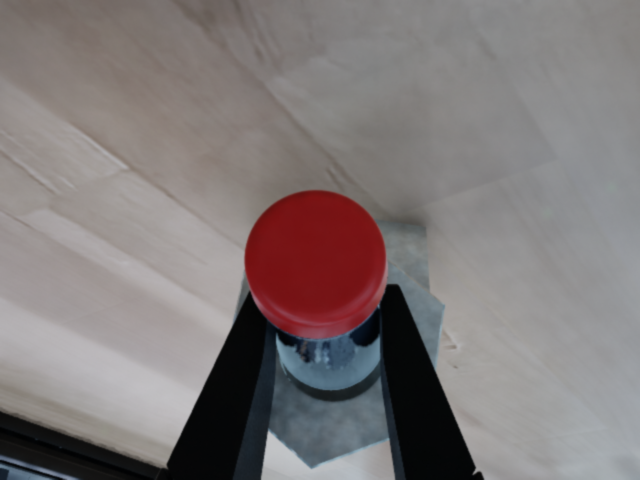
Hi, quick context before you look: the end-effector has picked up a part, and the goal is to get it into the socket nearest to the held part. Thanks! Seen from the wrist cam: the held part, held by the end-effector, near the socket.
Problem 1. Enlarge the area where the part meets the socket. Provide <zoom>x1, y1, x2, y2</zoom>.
<zoom>220, 210, 440, 430</zoom>
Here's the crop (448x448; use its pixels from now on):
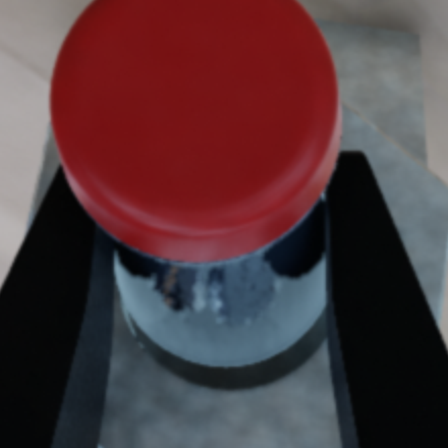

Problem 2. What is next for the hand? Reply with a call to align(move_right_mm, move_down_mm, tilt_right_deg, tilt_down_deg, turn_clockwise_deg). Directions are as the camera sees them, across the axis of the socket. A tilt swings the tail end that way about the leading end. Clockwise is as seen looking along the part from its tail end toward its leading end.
align(0.3, -0.1, 1, 1, 0)
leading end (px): [225, 256]
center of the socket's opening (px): [230, 274]
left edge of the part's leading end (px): [116, 256]
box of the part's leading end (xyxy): [116, 148, 336, 368]
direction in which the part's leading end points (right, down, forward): [0.05, 0.29, 0.96]
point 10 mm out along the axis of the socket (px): [229, 262]

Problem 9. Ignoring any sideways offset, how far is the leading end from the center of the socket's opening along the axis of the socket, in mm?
Can't tell exactly from nearly end-on: about 3 to 20 mm. A side view would settle it.
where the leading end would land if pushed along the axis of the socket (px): [227, 275]
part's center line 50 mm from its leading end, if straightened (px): [214, 155]
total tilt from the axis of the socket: 2°
